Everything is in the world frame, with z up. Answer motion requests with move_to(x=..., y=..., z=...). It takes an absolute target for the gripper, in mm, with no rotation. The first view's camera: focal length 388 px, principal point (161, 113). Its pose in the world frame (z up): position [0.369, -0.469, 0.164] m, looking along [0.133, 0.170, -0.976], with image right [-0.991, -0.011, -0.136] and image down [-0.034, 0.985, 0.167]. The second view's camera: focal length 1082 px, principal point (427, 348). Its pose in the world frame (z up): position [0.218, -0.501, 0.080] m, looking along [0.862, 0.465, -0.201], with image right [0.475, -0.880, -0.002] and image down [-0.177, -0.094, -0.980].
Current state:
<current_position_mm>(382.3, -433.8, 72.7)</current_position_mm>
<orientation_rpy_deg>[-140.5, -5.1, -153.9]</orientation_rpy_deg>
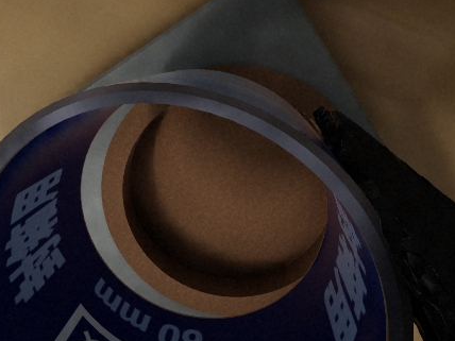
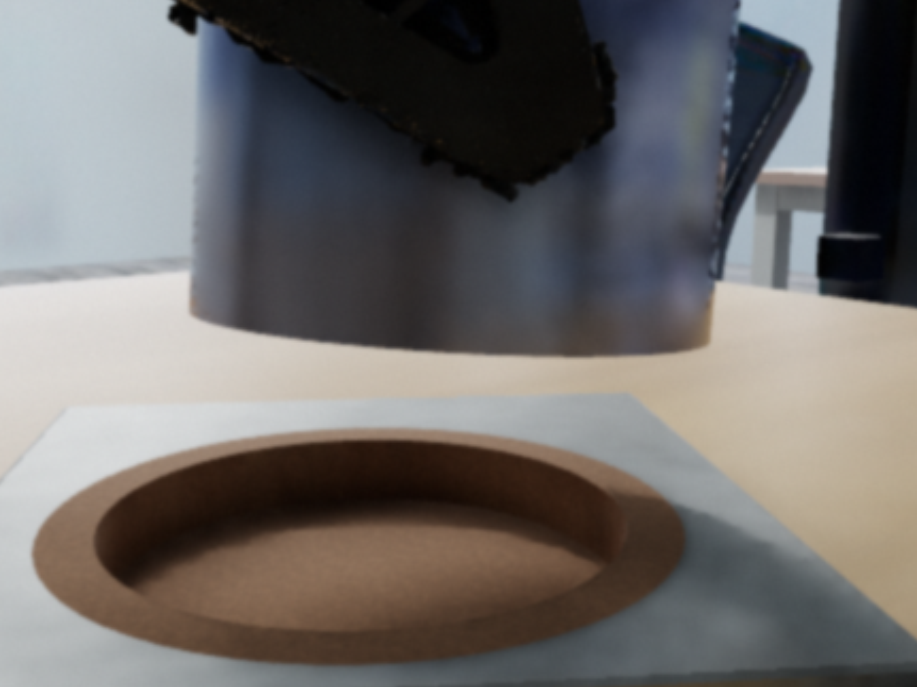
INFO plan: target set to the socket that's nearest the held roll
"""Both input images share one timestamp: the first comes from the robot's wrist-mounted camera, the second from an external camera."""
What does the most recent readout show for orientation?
[-140.5, -5.1, -153.9]

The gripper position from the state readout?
(382.3, -433.8, 72.7)
